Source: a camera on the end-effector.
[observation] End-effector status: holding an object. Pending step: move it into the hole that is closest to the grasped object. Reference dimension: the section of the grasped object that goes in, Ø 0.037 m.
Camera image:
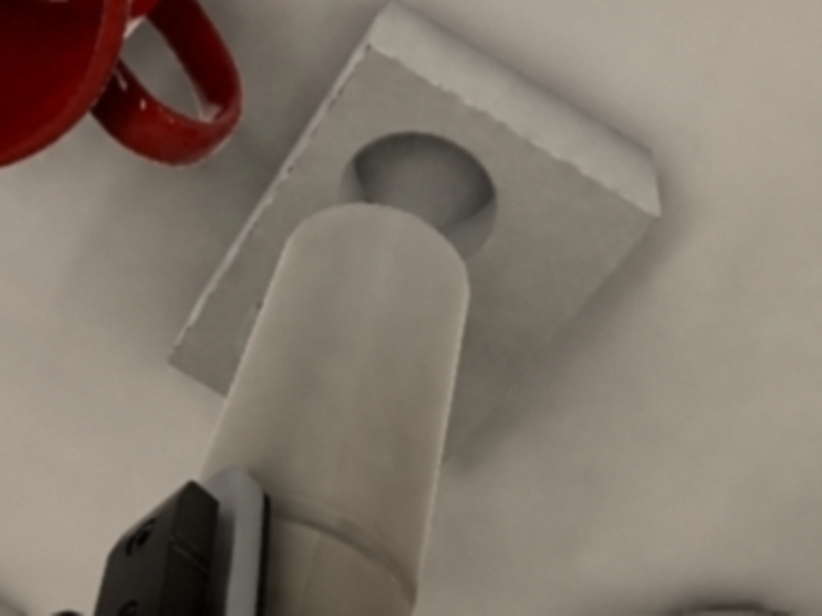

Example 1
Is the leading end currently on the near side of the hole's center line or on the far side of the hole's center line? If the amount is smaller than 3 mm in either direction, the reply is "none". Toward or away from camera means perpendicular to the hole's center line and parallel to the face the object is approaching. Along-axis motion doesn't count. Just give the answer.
near side
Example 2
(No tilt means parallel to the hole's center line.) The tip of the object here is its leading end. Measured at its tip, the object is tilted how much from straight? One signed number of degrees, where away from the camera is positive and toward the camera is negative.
-10°
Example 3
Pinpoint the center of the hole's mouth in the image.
(416, 203)
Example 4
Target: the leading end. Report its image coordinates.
(376, 270)
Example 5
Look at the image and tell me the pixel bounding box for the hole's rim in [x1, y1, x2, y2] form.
[338, 131, 497, 270]
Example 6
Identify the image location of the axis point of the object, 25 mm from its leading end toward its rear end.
(350, 365)
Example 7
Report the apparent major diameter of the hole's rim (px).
161 px
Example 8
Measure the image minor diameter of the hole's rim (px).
136 px
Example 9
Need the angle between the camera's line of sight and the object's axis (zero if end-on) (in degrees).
44 deg
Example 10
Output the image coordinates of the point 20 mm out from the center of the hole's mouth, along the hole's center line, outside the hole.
(405, 248)
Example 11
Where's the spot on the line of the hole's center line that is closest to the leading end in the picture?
(388, 316)
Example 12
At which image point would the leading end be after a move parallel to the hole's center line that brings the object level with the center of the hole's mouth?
(407, 162)
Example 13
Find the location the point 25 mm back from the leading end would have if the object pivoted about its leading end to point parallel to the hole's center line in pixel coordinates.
(354, 348)
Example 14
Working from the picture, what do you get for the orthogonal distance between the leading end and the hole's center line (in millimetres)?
10.9 mm
